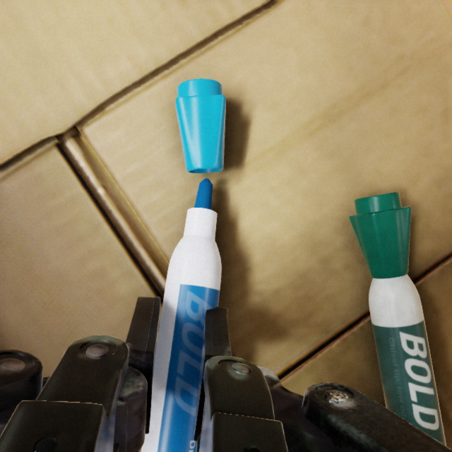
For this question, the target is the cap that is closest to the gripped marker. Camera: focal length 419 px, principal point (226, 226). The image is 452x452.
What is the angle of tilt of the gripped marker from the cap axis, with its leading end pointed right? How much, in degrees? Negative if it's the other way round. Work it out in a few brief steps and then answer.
Leading end at (206, 179)
50 mm back along its center line: (187, 328)
If it were straight, that would be at (216, 324)
The difference has a component of 27.2 px left
At about 3.06 px/mm, that's 27.2 / 3.06 = 8.9 mm
Its back end leans asin(8.9 / 50) = 10° that way, so its leading end points right
So: 10

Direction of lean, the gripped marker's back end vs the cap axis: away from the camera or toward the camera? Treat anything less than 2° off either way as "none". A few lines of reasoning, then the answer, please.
If it were straight, the gripped marker would be seen about 84° from end-on
It's seen about 69° from end-on
Its back end leans 84 - 69 = 15° toward the camera, so its leading end points away from the camera
So: Toward

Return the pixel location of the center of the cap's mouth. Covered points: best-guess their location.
(204, 170)

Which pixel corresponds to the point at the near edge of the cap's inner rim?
(204, 168)

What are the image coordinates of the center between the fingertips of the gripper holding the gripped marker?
(185, 329)

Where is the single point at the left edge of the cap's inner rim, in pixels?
(188, 171)

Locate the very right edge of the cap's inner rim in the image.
(221, 169)

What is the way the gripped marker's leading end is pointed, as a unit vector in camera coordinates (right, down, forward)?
[0.11, -0.96, 0.26]

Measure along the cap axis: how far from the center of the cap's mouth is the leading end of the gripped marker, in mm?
2.5 mm

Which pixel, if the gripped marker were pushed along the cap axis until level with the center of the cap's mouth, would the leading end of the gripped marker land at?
(206, 171)
